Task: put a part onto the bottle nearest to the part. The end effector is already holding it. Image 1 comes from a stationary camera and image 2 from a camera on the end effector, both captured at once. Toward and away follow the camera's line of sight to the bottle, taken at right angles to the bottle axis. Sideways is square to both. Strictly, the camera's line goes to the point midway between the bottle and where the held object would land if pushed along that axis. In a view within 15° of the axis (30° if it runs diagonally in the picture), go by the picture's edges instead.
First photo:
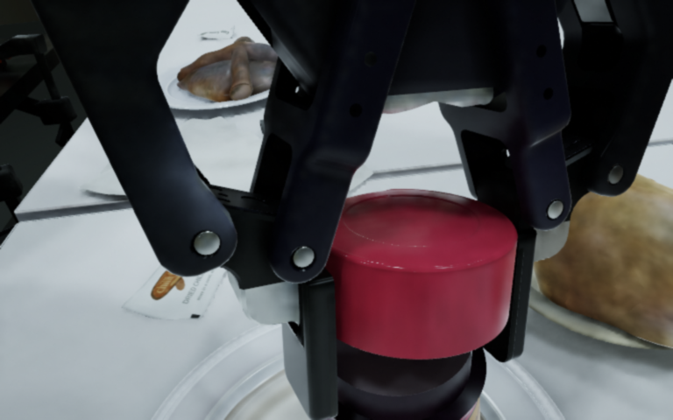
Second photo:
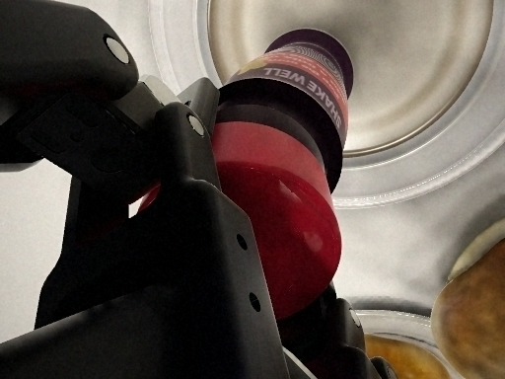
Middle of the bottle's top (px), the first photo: x=393, y=328
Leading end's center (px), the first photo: x=406, y=298
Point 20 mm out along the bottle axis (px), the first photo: x=391, y=273
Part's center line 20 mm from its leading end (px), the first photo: x=409, y=226
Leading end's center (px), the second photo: x=239, y=205
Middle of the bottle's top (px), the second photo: x=253, y=173
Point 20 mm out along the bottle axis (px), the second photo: x=234, y=208
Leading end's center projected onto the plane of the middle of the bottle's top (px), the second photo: x=250, y=183
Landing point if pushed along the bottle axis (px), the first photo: x=406, y=332
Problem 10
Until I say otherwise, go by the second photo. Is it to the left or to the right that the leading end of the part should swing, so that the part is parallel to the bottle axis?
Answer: Right
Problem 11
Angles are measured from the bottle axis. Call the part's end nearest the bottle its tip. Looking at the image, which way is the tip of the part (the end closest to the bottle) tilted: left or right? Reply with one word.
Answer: left
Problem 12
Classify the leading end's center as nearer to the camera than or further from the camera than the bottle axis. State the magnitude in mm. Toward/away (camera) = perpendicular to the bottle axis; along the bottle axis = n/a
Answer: Further, 4 mm
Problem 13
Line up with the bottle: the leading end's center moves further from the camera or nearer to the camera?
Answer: Nearer
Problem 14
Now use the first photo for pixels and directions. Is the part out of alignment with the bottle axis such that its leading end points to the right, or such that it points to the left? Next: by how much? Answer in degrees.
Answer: Left, 3°
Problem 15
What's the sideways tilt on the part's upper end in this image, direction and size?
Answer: Right, 3°
